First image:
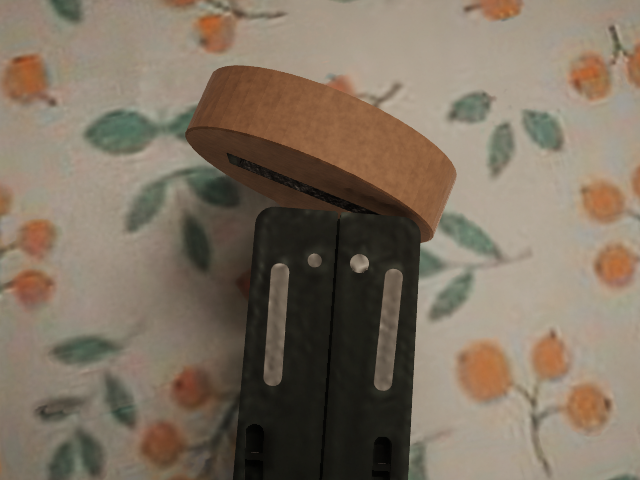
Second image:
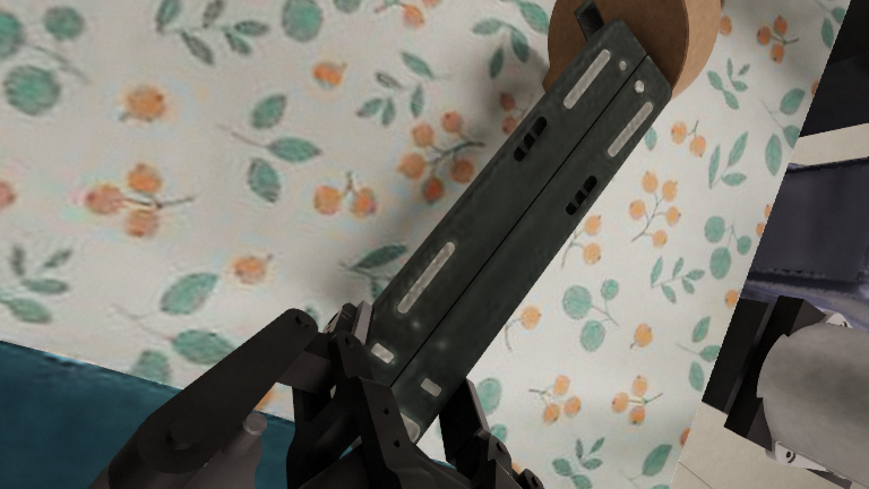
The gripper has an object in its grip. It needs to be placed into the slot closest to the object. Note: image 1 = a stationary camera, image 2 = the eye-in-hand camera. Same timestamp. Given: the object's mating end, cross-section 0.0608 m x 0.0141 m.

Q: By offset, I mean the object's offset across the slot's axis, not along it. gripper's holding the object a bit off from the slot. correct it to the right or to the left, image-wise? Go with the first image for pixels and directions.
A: to the left

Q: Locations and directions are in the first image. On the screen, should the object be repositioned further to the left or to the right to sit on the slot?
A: It should be repositioned further to the left.

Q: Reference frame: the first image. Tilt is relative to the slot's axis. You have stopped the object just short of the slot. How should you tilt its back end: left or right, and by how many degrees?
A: Left, 18°

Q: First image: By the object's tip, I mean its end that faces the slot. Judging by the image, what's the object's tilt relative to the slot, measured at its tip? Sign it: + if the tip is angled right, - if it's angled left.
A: -18°

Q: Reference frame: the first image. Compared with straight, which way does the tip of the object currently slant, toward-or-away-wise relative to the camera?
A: Away from the camera

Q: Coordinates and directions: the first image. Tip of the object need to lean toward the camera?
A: Yes

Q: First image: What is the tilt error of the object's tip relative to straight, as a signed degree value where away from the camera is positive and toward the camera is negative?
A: +3°

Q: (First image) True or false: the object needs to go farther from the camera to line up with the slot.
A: True
